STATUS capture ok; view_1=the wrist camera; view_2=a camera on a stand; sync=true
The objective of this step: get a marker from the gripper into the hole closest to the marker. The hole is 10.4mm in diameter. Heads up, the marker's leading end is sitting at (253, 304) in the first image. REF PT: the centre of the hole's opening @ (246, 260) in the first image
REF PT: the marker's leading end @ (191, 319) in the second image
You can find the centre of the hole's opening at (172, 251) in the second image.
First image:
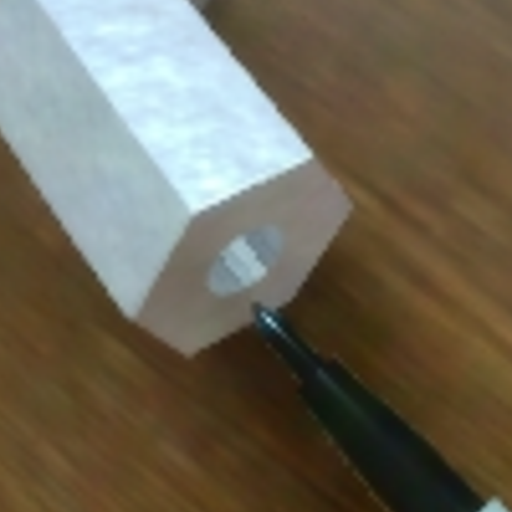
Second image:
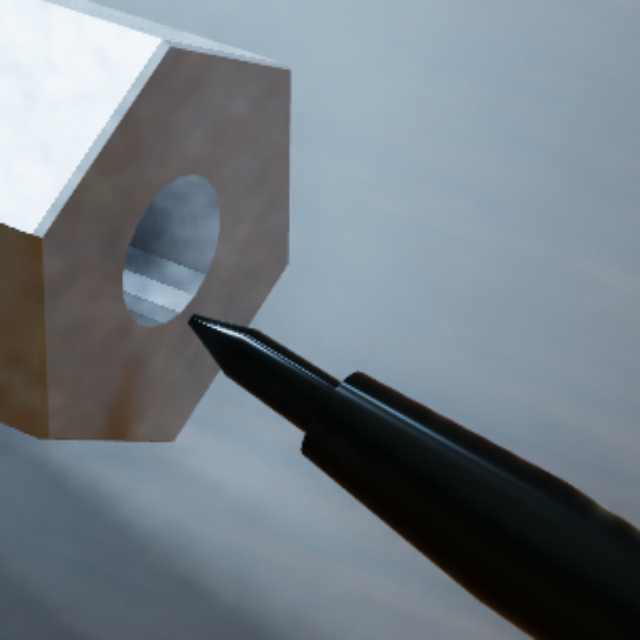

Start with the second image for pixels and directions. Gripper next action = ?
Swing the marker's back end 12° toward the top of the picture and 12° to the near side, pivoting on its leading end. Shift the marker 3.7 mm toward the top of the picture. Then guide it straight in.

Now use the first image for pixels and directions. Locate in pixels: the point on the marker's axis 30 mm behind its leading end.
(429, 498)

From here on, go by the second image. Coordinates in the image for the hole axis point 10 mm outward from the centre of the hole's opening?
(301, 299)

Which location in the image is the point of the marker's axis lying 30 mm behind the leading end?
(590, 587)

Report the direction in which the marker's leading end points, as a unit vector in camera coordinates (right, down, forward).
[-0.72, -0.53, 0.45]

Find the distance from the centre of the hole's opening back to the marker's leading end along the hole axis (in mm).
3.5 mm

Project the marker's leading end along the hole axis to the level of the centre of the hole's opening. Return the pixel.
(148, 302)

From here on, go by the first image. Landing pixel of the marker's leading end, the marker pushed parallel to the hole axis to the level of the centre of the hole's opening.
(237, 283)

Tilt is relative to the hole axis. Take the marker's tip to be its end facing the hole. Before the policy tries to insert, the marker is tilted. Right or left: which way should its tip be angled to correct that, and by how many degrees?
Right, 3 degrees

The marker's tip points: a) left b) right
a
